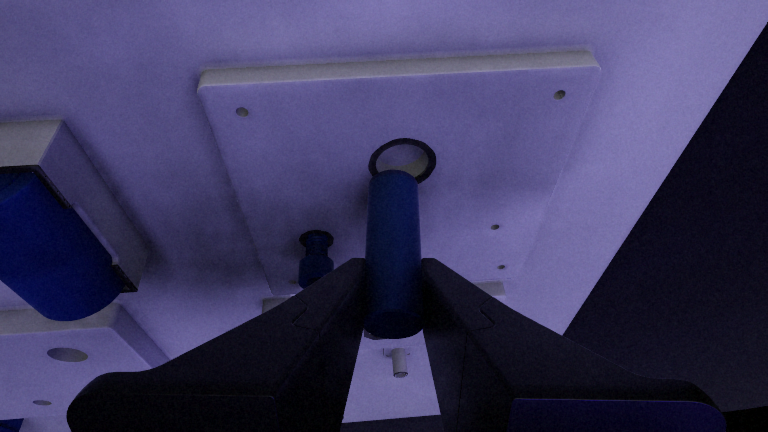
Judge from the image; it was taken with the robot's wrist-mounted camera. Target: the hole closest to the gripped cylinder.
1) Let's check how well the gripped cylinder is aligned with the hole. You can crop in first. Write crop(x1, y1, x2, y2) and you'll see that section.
crop(250, 150, 530, 430)
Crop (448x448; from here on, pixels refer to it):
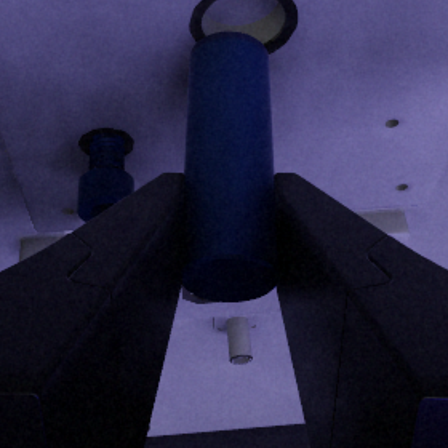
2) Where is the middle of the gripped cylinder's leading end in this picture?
[229, 58]
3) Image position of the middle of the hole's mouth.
[243, 22]
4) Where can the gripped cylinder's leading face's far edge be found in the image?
[233, 84]
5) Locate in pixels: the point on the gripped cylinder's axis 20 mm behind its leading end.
[228, 136]
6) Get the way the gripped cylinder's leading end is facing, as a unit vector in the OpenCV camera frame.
[0.02, -0.76, 0.65]
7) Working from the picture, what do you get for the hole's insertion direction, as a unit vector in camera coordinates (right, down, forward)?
[-0.08, -0.77, 0.63]
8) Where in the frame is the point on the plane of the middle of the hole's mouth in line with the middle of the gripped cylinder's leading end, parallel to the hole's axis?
[227, 41]
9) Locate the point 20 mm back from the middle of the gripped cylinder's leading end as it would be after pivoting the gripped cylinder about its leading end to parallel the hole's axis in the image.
[239, 136]
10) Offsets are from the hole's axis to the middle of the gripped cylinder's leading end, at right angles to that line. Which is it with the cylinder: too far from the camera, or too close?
Too far from the camera, 5 mm.
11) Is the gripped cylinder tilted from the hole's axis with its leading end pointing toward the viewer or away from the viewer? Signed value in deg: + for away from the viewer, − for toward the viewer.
1.5
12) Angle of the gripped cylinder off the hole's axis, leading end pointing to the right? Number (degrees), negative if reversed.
5.4
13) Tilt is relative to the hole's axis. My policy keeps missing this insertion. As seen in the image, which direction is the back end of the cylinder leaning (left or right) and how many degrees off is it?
Left, 5.4 degrees
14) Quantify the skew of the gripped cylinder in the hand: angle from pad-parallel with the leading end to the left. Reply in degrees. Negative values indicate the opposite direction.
0.3
